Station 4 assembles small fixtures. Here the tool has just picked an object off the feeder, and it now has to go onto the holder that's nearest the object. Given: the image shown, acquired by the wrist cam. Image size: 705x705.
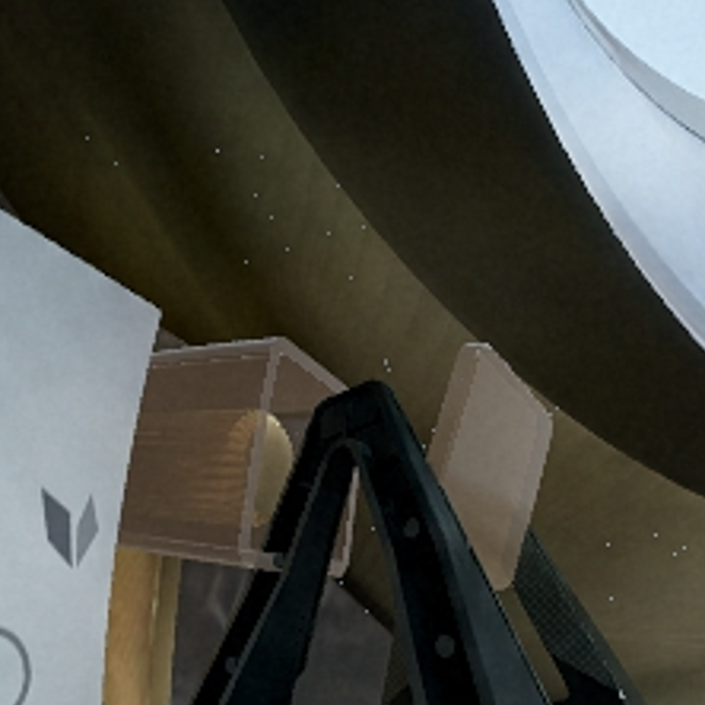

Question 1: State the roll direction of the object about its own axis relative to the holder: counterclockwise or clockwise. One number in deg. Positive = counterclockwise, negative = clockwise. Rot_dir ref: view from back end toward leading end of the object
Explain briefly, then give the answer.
Across its leading end, its midline runs from [453, 578] to [507, 382]
Matched to the holder, that would run from [455, 579] to [506, 380]
So it's rolled about 2° clockwise
=> -2

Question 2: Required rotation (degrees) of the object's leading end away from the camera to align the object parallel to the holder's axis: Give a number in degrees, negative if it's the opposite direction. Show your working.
If it were straight, the object would be seen about 77° from end-on
It's seen about 63° from end-on
Its back end leans 77 - 63 = 14° closer to the camera, so its leading end points farther from the camera
=> -14

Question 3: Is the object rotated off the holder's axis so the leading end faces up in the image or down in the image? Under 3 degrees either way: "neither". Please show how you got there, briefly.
Leading end at [481, 477]
10 mm back along its center line: [530, 486]
If it were straight, that would be at [535, 479]
The difference has a component of 7.4 px down in the image
At about 5.55 px/mm, that's 7.4 / 5.55 = 1.3 mm
Its back end leans asin(1.3 / 10) = 7° that way, so its leading end points up in the image
=> Up

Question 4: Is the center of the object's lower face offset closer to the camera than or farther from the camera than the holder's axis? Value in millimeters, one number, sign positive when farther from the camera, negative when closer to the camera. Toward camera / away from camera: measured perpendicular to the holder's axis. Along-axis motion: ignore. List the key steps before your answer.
Leading end at [481, 477], holder at [313, 469]
Gap along the axis ≈ 29.4 mm
Pushed straight on, it lands at [339, 472]
Its miss has a component of 26.1 px farther from the camera
Scale that way ≈ 2.43 px/mm
Offset = 26.1 / 2.43 = 10.7 mm
=> +10.7

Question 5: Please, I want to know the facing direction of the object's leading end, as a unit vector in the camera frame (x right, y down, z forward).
[-0.83, -0.16, 0.53]
